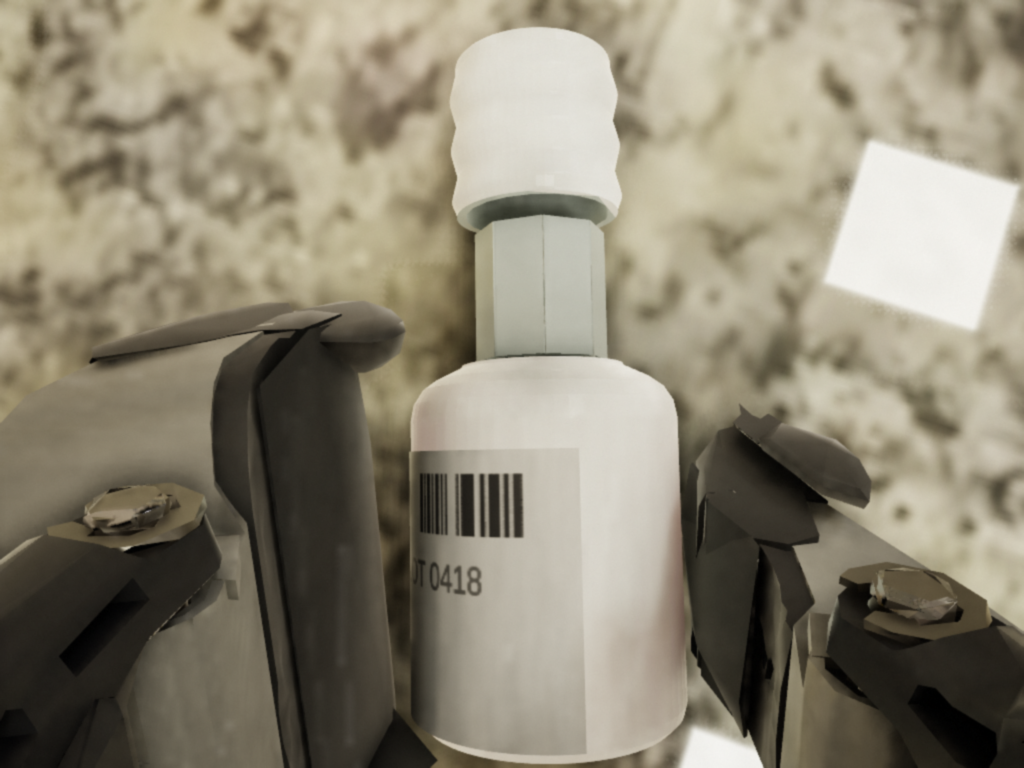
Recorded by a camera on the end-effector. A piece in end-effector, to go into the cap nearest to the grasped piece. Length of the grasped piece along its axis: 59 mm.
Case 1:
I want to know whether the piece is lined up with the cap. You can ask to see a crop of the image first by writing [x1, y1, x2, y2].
[130, 120, 740, 730]
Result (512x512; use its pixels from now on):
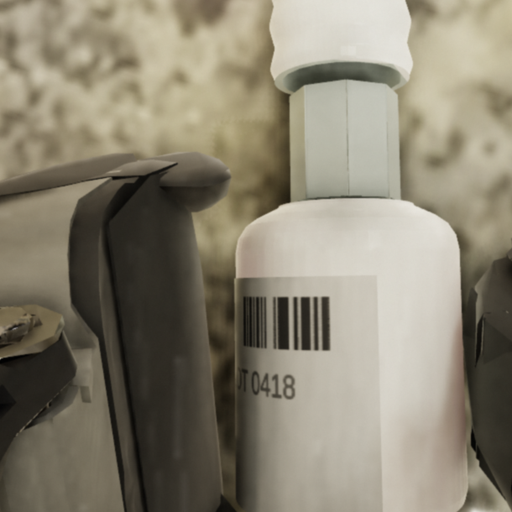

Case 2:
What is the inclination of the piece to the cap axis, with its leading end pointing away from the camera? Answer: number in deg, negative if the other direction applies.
0.0

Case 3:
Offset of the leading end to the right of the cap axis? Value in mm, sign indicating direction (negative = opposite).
0

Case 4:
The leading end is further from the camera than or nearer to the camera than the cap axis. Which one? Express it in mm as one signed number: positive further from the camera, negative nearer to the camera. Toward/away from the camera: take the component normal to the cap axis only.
2

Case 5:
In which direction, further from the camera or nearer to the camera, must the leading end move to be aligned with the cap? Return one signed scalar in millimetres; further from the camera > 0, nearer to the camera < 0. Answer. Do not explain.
-2

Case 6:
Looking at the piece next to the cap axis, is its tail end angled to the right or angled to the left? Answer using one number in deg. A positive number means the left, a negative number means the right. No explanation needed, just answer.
0.7

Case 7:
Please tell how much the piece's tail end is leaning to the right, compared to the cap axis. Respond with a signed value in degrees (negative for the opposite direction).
-0.7

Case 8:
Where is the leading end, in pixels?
(343, 95)

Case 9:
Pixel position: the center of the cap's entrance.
(341, 81)

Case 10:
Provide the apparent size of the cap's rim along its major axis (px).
120

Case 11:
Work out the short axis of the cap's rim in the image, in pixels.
36

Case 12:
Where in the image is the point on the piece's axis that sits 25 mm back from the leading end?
(347, 262)

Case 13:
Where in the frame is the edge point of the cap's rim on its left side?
(281, 83)

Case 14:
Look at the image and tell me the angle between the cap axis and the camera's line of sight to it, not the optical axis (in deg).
73.0

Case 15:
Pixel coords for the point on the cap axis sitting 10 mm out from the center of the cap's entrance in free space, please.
(344, 148)

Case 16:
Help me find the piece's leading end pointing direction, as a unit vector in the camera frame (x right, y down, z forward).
[-0.02, -1.00, 0.09]

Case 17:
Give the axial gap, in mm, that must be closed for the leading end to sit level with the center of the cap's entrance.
2 mm

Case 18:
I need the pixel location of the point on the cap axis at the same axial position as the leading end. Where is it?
(342, 92)

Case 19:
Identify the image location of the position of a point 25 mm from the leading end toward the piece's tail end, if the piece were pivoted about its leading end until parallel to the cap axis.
(349, 262)

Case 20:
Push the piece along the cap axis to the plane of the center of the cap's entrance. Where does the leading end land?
(343, 84)
